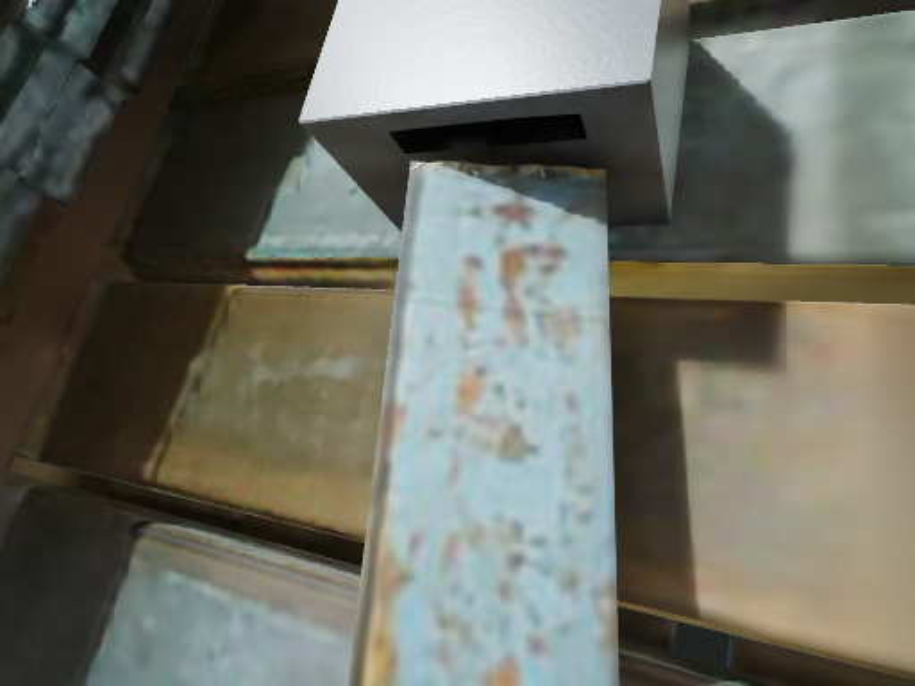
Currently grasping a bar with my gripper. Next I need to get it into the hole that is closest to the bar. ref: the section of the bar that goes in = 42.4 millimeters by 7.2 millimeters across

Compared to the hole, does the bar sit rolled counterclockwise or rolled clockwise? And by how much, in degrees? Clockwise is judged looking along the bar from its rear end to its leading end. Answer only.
clockwise, 20°
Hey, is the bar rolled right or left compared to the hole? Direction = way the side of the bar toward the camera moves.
right
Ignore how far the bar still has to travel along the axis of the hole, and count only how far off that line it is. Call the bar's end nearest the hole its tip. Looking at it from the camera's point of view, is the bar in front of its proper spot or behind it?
behind
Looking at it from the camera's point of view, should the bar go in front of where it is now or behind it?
front
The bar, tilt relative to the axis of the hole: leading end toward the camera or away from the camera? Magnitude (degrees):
away, 5°
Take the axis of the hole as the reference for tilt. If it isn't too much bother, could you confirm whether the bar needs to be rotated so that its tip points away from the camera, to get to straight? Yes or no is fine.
No
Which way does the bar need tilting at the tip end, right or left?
Right
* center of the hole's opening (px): [483, 134]
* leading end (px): [506, 170]
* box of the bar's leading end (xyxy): [410, 157, 606, 183]
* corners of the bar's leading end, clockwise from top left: [410, 157], [606, 163], [600, 183], [414, 177]
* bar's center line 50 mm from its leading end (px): [496, 384]
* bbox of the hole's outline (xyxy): [389, 113, 587, 153]
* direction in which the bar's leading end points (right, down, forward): [0.07, -0.93, 0.36]
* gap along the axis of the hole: 4.0 mm
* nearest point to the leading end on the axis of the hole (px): [479, 150]
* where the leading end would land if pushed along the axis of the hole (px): [510, 155]
